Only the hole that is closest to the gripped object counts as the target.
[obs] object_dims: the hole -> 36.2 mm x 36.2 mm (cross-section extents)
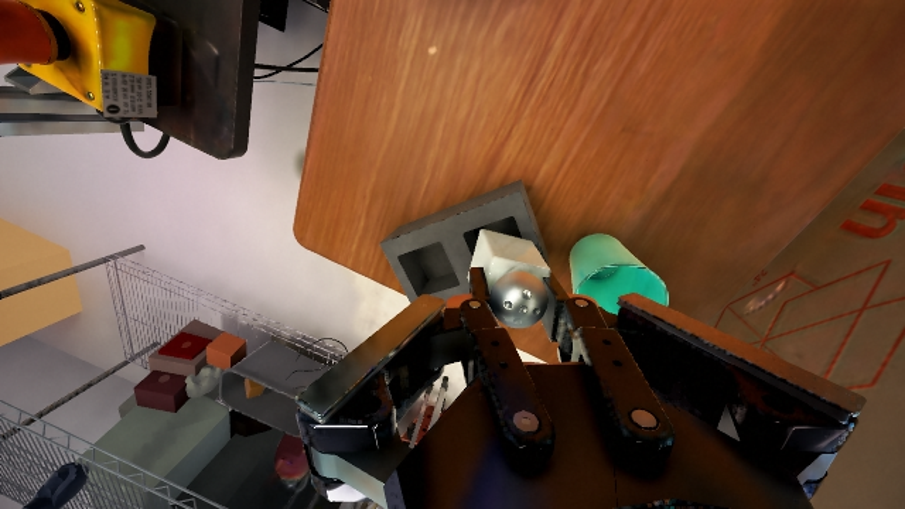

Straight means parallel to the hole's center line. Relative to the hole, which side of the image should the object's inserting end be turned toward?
Right

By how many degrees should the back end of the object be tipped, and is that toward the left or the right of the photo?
9.5°, toward the left.

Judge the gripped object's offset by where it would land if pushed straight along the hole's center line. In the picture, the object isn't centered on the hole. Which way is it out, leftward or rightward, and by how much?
Rightward, 3.2 mm

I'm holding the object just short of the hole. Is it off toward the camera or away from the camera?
It's off away from the camera.

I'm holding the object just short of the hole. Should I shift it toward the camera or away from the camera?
I should shift it toward the camera.

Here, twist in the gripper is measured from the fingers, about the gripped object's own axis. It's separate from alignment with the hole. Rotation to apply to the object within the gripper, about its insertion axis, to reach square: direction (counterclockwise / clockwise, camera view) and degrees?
counterclockwise, 14.7°

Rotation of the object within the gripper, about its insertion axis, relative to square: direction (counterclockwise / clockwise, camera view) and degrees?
clockwise, 14.7°

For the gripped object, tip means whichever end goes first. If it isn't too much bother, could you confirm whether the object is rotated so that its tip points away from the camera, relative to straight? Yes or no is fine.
Yes
